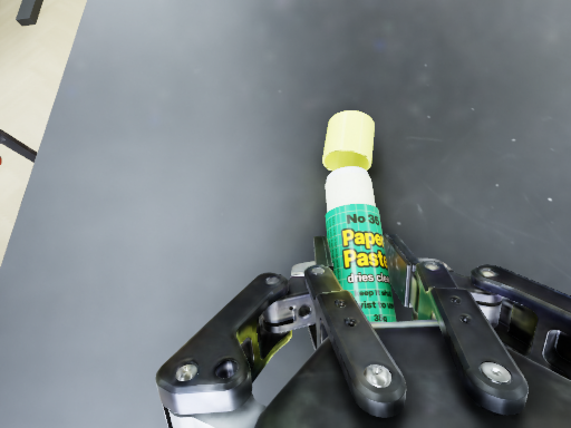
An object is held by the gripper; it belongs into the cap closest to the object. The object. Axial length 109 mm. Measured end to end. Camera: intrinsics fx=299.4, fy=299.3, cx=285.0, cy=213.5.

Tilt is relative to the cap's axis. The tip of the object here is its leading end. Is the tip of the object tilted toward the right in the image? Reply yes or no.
no

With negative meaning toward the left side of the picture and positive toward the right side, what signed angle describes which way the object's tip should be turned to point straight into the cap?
+12°

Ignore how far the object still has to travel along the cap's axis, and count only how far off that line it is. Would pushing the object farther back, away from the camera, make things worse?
No

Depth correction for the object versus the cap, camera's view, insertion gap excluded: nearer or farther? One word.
farther

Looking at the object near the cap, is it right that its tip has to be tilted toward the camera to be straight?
Yes

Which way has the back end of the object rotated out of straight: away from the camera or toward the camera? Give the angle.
Toward the camera, 2°

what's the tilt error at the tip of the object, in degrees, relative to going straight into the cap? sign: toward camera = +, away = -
-2°

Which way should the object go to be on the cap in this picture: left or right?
left
